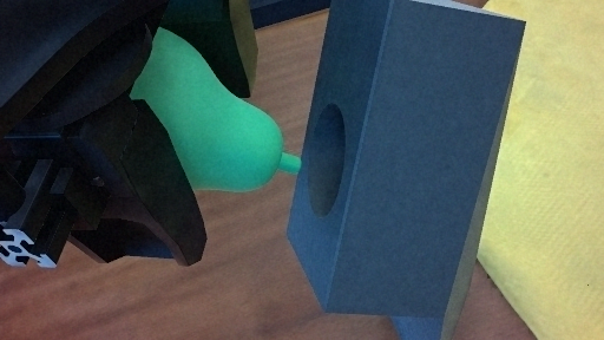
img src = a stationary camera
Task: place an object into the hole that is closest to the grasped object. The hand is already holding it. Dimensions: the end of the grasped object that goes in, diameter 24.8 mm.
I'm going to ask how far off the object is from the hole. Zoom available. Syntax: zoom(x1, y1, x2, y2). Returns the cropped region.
zoom(100, 10, 430, 340)
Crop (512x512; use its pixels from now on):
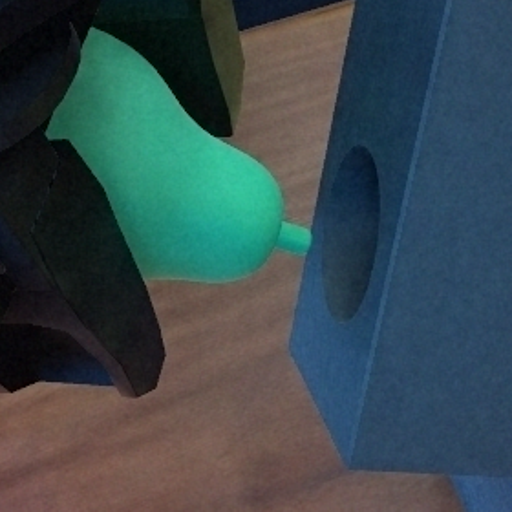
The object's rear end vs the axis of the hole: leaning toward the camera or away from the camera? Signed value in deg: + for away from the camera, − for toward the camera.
-6
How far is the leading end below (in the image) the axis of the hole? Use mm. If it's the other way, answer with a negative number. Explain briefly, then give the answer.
Leading end at x=307, y=243, hole at x=348, y=233
Gap along the axis ≈ 3.2 mm
Pushed straight in, it lands at x=326, y=245
Its miss has a component of 13.8 px down in the image
Scale that way ≈ 6.37 px/mm
Offset = 13.8 / 6.37 = 2.2 mm
Answer: 2.2
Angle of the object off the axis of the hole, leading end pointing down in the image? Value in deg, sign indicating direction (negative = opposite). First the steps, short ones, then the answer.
Leading end at x=307, y=243
30 mm back along its center line: x=131, y=188
If it were straight, that would be at x=120, y=223
The difference has a component of 35.8 px up in the image
At about 6.57 px/mm, that's 35.8 / 6.57 = 5.4 mm
Its rear end leans asin(5.4 / 30) = 10° that way, so its leading end points down in the image
Answer: 10
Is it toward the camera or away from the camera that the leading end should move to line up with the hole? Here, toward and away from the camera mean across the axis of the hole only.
Toward
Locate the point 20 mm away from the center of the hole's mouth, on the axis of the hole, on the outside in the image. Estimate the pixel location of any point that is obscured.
x=219, y=219
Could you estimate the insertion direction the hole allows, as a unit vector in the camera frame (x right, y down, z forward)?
[0.96, 0.10, 0.27]
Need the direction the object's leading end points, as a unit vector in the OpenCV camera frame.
[0.89, 0.27, 0.37]
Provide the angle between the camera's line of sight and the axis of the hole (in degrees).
72 deg
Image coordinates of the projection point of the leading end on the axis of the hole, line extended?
x=328, y=231
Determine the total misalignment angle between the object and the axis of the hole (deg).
12 deg
